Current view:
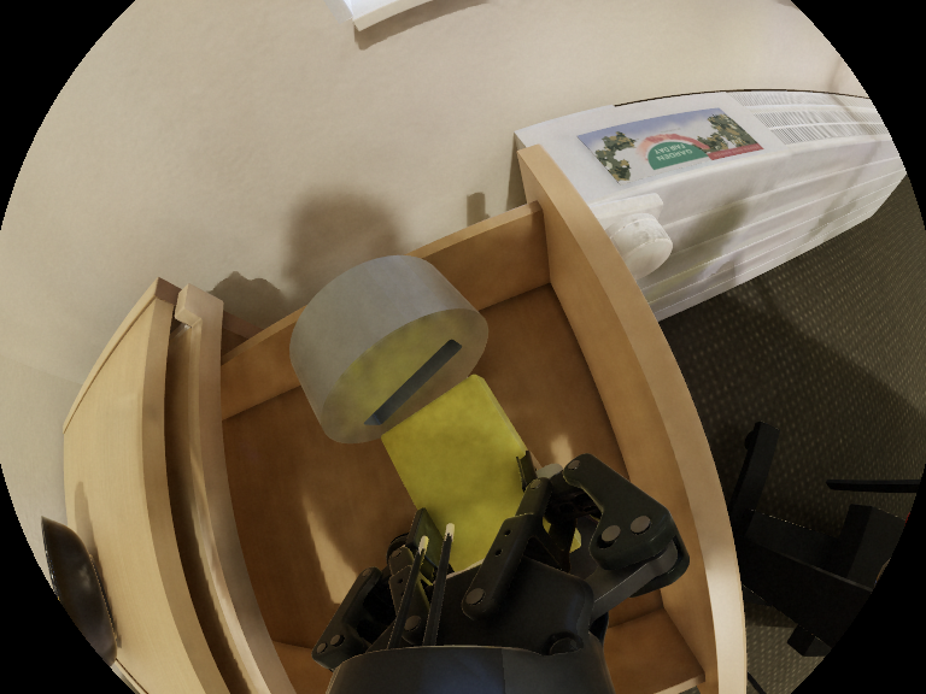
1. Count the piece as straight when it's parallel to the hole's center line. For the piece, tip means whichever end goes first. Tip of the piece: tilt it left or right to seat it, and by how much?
Left by 7.5°
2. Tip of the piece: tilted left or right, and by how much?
Right by 7.5°
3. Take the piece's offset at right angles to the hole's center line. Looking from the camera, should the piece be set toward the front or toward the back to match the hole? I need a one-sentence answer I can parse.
It should be set toward the front.
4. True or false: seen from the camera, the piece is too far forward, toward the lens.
False
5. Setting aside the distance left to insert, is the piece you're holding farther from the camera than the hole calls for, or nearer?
Farther
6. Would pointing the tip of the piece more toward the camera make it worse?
Yes
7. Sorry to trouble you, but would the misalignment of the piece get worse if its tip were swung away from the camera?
No
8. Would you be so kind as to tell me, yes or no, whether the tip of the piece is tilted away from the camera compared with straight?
No
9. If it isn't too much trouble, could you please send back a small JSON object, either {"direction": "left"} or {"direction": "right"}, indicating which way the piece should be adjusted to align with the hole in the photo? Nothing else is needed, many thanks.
{"direction": "left"}
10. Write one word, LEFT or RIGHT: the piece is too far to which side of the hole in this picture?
RIGHT
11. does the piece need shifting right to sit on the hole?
no
